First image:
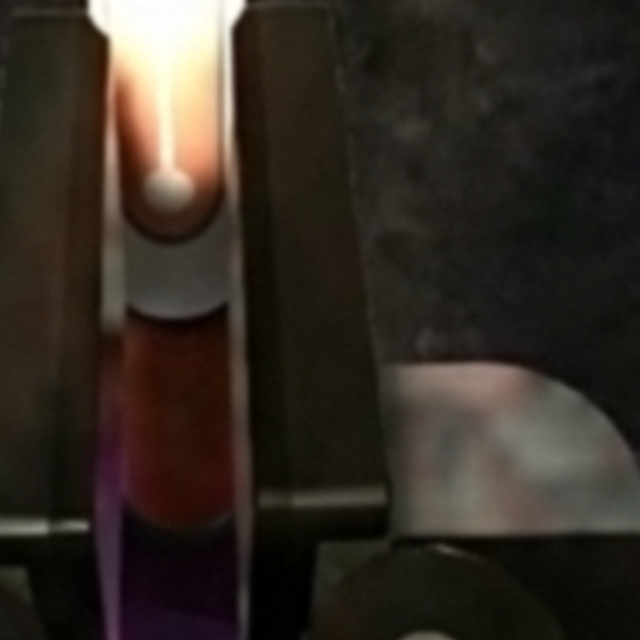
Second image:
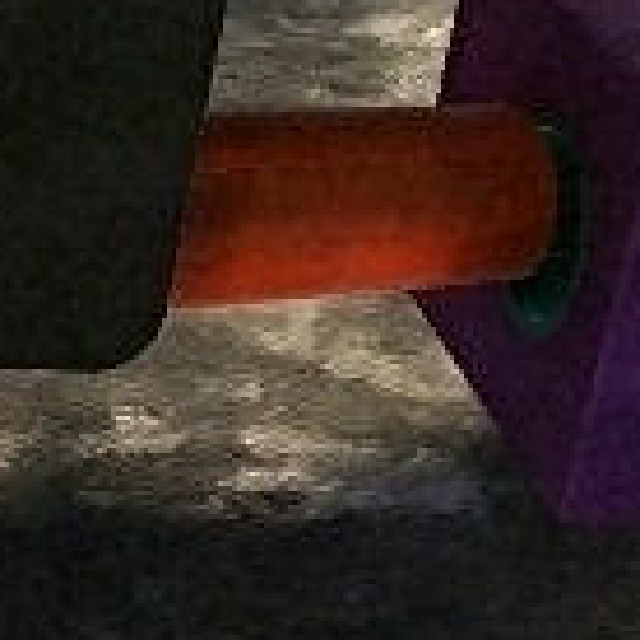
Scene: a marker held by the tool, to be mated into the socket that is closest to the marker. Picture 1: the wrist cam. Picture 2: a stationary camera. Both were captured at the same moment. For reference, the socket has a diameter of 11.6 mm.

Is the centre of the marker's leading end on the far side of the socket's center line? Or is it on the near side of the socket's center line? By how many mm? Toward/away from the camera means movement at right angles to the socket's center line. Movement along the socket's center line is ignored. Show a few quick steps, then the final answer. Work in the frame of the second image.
The second image: leading end at (512, 192), socket at (540, 224)
The first image: leading end at (183, 477), socket at (175, 472)
Let g be the gap along the axis, d the offset away from the second image's camera, and s the offset downward in the second image
s ≈ -1.8 mm
In the second image it looks 1.7 mm out along the axis: 0.92 g + 0.4 d = 1.7
In the first image it looks 0.7 mm across the axis (right is positive): 0.84 d - 0.54 s = 0.7
Solving: g = 2.0 mm, d = -0.3 mm
Final answer: Near side, 0.3 mm
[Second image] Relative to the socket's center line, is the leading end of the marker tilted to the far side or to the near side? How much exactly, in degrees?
Far side, 9°
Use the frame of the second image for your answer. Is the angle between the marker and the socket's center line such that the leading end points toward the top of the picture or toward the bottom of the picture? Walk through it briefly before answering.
Leading end at (512, 192)
20 mm back along its center line: (198, 210)
If it were straight, that would be at (178, 168)
The difference has a component of 40.9 px toward the bottom of the picture
At about 18.55 px/mm, that's 40.9 / 18.55 = 2.2 mm
Its rear end leans asin(2.2 / 20) = 6° that way, so its leading end points toward the top of the picture
Final answer: Up
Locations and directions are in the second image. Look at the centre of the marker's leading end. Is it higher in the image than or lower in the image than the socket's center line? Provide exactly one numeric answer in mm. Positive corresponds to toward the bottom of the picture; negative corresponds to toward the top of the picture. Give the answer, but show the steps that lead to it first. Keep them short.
Leading end at (512, 192), socket at (540, 224)
Gap along the axis ≈ 2.0 mm
Pushed straight in, it lands at (543, 194)
Its miss has a component of 30.3 px toward the top of the picture
Scale that way ≈ 17.01 px/mm
Offset = 30.3 / 17.01 = 1.8 mm
Final answer: -1.8
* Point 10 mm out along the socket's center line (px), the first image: (194, 398)
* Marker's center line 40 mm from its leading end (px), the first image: (170, 93)
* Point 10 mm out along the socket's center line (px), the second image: (381, 214)
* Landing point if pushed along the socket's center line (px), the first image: (179, 491)
